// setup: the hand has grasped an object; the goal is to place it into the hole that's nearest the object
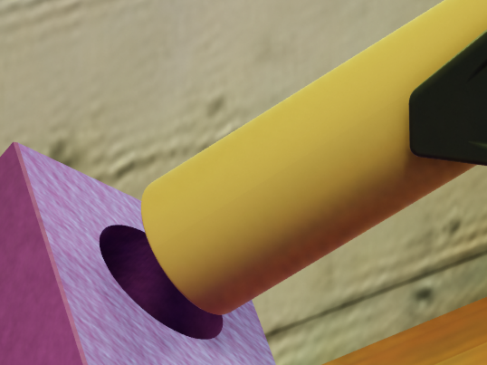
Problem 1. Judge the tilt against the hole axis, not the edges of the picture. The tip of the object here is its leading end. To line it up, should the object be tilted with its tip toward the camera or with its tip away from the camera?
Tilt it 4° with its tip toward the camera.

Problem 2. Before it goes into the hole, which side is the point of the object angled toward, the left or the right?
It's angled toward the left.

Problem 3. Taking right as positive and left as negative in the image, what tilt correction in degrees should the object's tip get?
15°

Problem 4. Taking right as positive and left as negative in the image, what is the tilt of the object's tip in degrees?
-15°

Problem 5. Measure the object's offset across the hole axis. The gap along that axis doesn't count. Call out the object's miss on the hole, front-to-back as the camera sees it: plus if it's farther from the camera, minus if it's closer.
-1.5 mm
